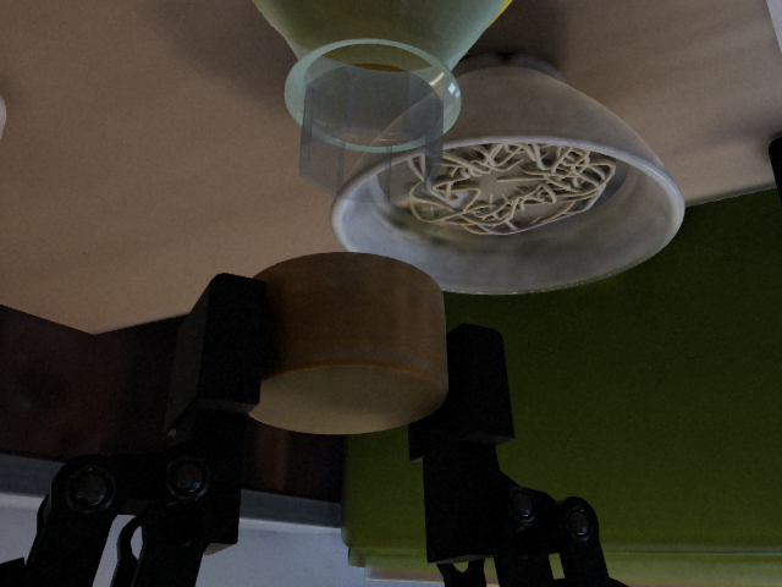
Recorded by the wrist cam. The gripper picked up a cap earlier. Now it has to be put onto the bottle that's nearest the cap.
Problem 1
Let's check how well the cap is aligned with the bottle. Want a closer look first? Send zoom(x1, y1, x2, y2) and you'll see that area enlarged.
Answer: zoom(110, 10, 580, 480)
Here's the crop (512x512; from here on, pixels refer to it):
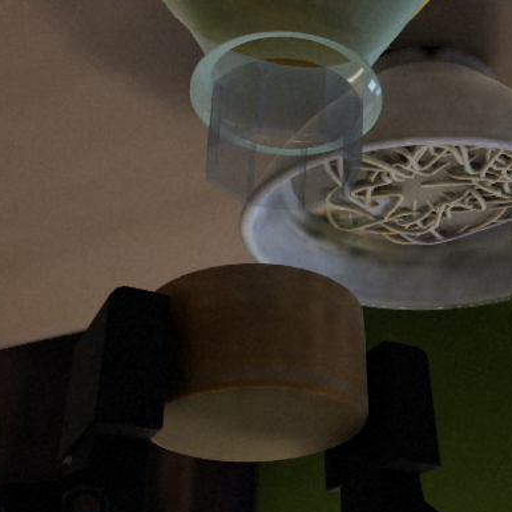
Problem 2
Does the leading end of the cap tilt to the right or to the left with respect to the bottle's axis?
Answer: Left
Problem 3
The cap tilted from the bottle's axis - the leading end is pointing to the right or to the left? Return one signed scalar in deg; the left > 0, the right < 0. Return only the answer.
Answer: 5
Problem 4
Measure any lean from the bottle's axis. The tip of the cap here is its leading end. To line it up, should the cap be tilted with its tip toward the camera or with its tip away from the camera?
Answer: Tilt it 8° with its tip toward the camera.
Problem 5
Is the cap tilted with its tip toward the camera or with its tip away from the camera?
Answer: It's tilted 8° with its tip away from the camera.
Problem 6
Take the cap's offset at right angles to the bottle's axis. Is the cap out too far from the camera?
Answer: No
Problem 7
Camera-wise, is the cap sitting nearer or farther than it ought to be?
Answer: nearer
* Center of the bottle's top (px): x=281, y=173
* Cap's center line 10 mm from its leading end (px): x=253, y=385
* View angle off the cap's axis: 62°
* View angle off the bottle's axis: 59°
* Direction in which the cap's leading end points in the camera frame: [-0.05, -0.88, 0.48]
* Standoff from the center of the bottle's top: 27.4 mm
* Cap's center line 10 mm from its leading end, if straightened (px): x=247, y=388
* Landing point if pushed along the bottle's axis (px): x=264, y=154
